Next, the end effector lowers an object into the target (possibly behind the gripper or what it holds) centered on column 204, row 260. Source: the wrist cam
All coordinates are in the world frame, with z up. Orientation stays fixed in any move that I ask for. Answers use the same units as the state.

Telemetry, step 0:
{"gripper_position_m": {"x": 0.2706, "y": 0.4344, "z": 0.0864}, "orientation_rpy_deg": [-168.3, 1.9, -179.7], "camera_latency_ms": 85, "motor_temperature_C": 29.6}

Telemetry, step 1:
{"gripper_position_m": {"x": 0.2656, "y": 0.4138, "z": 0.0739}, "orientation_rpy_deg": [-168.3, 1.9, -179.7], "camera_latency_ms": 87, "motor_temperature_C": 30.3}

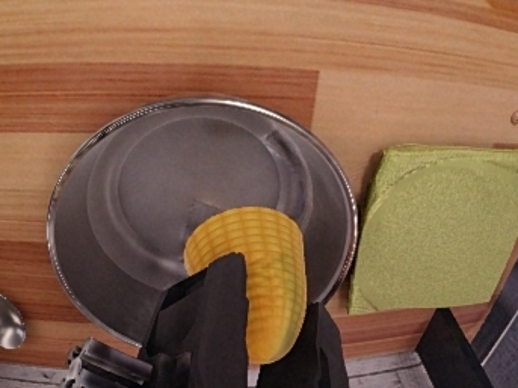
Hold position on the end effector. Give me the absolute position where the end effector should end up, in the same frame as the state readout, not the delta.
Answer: {"x": 0.2656, "y": 0.4138, "z": 0.0739}

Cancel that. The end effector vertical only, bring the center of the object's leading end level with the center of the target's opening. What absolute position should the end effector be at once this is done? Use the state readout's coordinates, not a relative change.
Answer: {"x": 0.2656, "y": 0.4138, "z": 0.0670}
